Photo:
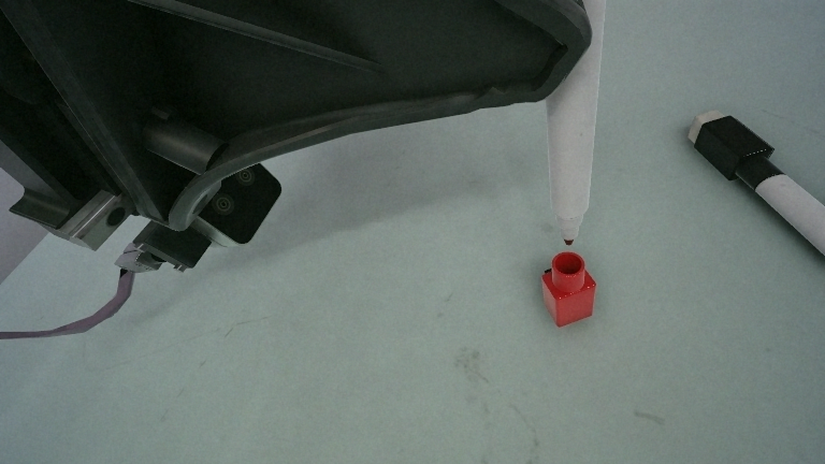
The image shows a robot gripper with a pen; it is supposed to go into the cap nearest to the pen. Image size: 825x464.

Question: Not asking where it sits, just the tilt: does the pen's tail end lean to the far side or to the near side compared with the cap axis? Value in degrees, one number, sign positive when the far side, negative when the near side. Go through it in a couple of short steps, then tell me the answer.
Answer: If it were straight, the pen would be seen about 35° from end-on
It's seen about 34° from end-on
Its tail end leans 35 - 34 = 1° to the near side, so its lower end points to the far side
Answer: -1
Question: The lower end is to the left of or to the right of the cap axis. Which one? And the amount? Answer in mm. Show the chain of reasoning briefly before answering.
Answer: Lower end at (568, 243), cap at (568, 263)
Gap along the axis ≈ 2.5 mm
Pushed straight in, it lands at (568, 248)
Its miss has a component of 0.6 px right
Scale that way ≈ 3.56 px/mm
Offset = 0.6 / 3.56 = 0.2 mm
Answer: 0.2 mm right
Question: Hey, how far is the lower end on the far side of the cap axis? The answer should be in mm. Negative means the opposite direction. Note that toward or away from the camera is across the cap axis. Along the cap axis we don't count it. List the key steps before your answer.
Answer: Lower end at (568, 243), cap at (568, 263)
Gap along the axis ≈ 2.5 mm
Pushed straight in, it lands at (568, 248)
Its miss has a component of 15.9 px to the far side
Scale that way ≈ 2.68 px/mm
Offset = 15.9 / 2.68 = 5.9 mm
Answer: 5.9
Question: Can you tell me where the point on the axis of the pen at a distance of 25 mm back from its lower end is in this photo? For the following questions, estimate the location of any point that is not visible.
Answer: (569, 188)
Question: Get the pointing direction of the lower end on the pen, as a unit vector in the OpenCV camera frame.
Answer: [0.35, 0.59, 0.73]
